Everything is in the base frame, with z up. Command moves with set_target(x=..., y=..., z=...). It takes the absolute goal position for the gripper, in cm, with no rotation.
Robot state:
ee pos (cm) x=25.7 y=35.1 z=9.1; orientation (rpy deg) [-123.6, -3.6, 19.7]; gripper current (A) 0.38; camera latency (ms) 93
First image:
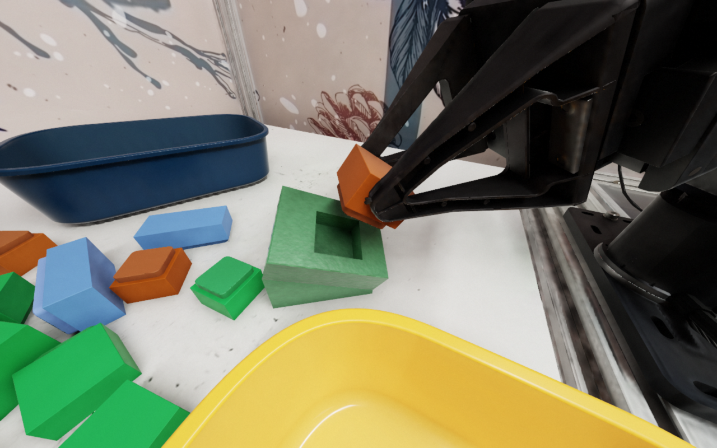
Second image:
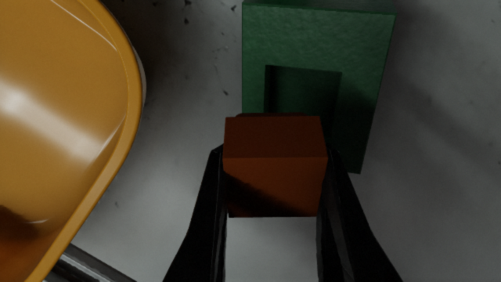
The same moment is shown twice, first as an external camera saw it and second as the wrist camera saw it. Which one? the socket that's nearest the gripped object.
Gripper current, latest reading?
0.38 A
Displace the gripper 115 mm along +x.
set_target(x=37.2, y=35.1, z=9.1)
